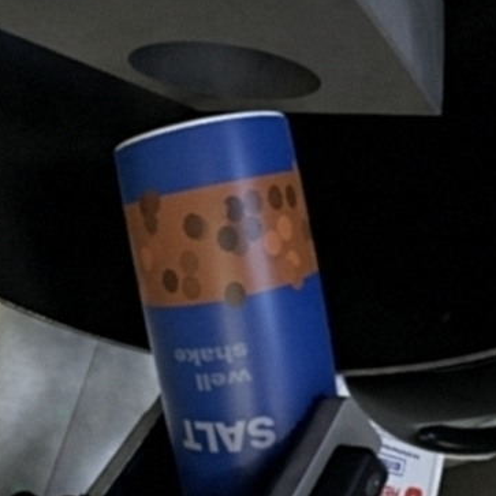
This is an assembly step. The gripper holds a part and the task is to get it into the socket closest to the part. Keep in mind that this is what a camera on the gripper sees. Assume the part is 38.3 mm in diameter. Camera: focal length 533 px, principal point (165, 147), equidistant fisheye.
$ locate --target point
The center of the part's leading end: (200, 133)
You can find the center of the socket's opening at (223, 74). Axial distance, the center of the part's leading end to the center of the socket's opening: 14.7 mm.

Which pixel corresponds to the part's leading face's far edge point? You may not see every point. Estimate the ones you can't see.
(199, 145)

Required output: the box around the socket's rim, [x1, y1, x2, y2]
[128, 41, 321, 99]

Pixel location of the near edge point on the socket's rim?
(229, 44)

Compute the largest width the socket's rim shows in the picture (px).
195

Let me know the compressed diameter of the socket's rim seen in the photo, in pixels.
53

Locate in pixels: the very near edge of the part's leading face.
(200, 117)

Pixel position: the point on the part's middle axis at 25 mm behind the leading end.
(222, 246)

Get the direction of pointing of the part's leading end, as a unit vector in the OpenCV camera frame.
[-0.19, -0.97, 0.14]

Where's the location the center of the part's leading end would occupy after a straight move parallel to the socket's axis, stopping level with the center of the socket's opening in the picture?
(209, 69)

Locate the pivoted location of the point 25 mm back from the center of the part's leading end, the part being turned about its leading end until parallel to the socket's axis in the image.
(182, 247)

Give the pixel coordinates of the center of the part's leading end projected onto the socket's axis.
(215, 137)

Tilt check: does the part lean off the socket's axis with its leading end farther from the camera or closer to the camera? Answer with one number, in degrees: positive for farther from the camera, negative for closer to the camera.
0

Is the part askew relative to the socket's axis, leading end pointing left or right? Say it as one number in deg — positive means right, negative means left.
-20
